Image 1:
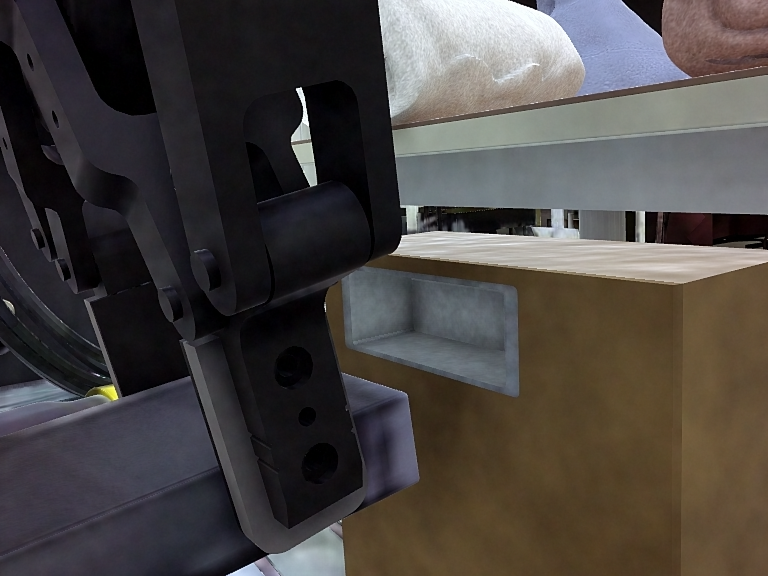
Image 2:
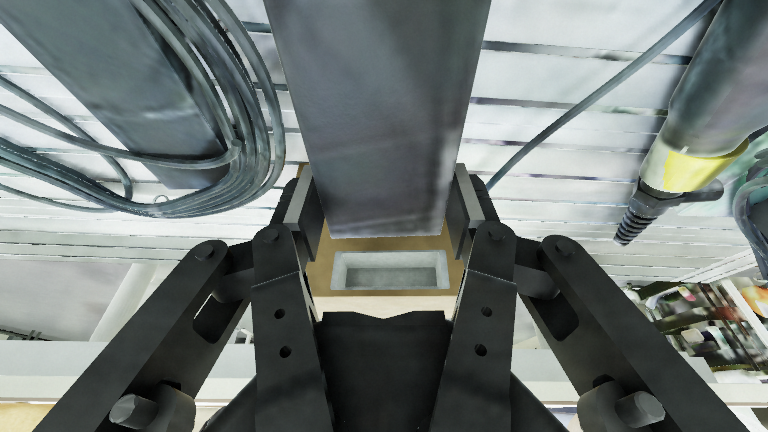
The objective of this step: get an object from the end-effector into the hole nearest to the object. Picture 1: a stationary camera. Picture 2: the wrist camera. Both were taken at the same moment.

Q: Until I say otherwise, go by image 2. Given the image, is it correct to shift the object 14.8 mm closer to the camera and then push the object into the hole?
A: Not yet. Swing the object's tail end 6° closer to the camera, pivoting on its leading end. Then make that move, and guide it straight in.

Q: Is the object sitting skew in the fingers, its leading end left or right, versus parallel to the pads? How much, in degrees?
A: 2° right
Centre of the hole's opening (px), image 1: (417, 321)
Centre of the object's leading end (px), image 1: (337, 407)
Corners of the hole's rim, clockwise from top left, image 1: (347, 269), (503, 291), (507, 388), (352, 344)
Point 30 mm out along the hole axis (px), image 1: (309, 346)
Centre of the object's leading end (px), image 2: (385, 222)
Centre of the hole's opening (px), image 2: (389, 269)
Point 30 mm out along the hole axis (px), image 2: (387, 242)
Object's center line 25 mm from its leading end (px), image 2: (382, 187)
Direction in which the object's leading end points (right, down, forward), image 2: [0.06, 0.65, 0.76]
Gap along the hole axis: 24.8 mm
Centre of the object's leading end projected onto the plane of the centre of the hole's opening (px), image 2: (387, 246)
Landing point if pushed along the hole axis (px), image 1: (424, 382)
